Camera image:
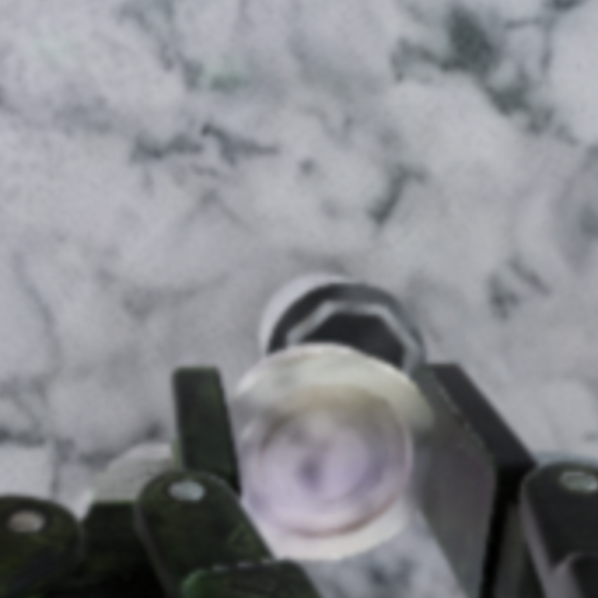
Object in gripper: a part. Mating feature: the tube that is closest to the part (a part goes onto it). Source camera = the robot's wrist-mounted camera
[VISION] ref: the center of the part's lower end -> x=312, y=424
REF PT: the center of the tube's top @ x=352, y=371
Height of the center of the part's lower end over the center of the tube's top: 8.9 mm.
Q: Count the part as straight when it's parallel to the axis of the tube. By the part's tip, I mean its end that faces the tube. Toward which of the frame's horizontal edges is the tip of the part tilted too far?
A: Toward the top edge
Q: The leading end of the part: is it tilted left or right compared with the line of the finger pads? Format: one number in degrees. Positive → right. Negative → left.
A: 2
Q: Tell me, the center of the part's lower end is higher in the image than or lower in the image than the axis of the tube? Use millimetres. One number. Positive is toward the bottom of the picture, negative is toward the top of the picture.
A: 8
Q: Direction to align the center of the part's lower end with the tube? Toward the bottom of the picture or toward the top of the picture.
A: up
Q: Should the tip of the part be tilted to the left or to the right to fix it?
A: The tip should be tilted to the right.
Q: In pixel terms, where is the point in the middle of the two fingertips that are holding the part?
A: x=310, y=418
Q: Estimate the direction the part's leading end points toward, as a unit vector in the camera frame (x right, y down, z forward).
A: [-0.02, -0.45, 0.89]
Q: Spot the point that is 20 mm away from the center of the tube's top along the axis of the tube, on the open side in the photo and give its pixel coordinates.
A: x=365, y=385
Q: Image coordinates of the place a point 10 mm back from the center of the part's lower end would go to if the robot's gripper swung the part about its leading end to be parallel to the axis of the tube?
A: x=316, y=434
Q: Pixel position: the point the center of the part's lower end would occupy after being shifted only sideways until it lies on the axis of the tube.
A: x=358, y=377
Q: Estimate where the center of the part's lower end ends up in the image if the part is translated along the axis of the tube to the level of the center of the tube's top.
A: x=308, y=415
